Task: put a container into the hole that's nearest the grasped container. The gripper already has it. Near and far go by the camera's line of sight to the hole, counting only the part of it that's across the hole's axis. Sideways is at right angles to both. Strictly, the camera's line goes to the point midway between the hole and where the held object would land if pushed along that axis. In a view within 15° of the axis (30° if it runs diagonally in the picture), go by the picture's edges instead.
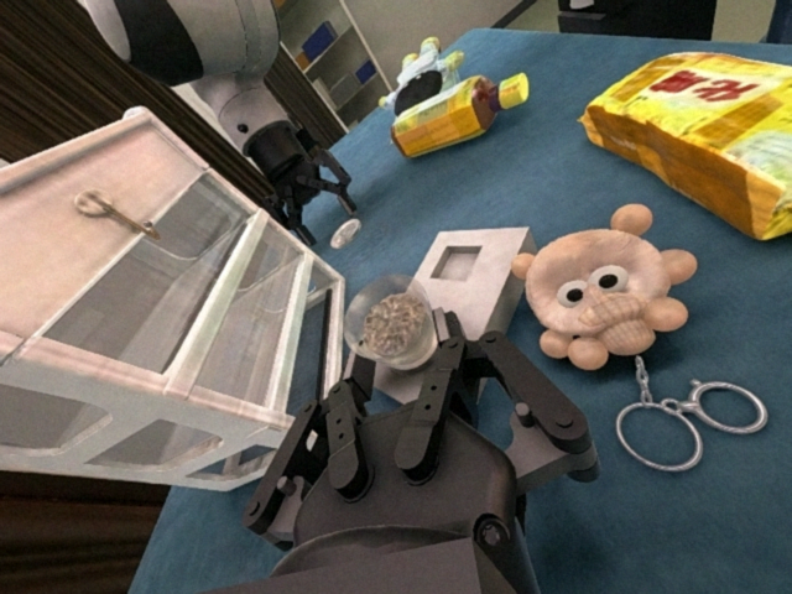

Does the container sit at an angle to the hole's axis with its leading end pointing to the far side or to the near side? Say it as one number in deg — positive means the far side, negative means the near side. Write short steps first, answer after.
Leading end at (408, 338)
30 mm back along its center line: (390, 320)
If it were straight, that would be at (385, 318)
The difference has a component of 4.8 px to the near side
At about 0.99 px/mm, that's 4.8 / 0.99 = 4.8 mm
Its rear end leans asin(4.8 / 30) = 9° that way, so its leading end points to the far side
Final answer: 9

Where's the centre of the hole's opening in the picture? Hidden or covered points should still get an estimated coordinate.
(413, 342)

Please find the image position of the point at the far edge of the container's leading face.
(389, 322)

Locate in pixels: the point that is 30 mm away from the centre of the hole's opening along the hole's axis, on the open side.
(391, 323)

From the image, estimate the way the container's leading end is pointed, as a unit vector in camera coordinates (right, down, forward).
[0.43, 0.52, 0.74]

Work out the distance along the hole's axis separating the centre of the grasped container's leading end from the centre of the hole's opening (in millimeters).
7.3 mm

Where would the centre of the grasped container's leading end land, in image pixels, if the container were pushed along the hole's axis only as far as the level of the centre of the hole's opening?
(413, 343)

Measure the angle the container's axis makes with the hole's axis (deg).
10°
